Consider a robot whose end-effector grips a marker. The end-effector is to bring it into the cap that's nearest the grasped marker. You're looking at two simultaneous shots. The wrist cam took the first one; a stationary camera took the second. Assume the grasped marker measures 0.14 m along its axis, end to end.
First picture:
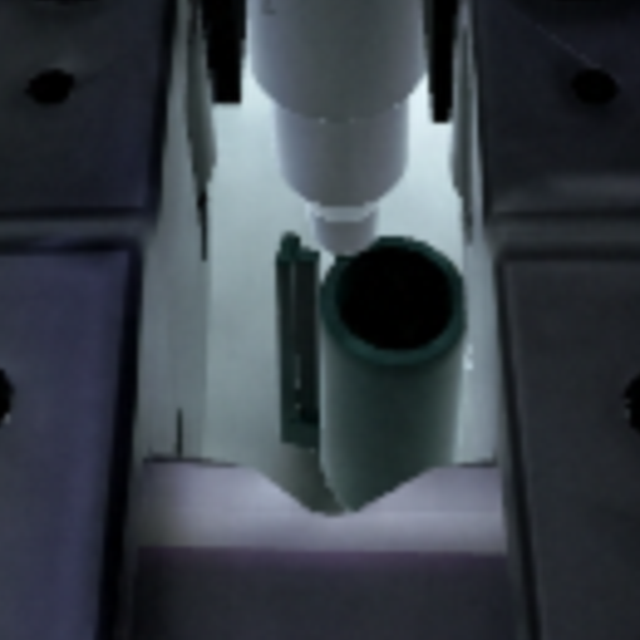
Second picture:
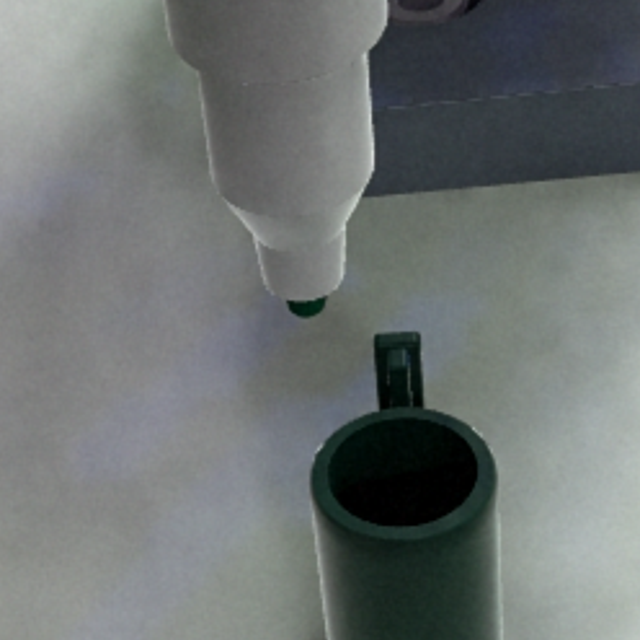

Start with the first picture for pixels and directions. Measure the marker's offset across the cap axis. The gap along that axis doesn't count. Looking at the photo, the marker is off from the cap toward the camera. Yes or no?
Yes
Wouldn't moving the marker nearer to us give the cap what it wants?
No
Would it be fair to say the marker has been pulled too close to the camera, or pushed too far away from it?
pulled
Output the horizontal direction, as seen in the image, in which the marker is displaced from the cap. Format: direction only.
left
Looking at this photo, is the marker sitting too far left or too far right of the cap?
It's sitting too far left.
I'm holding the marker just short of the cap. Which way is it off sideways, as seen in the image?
Left.
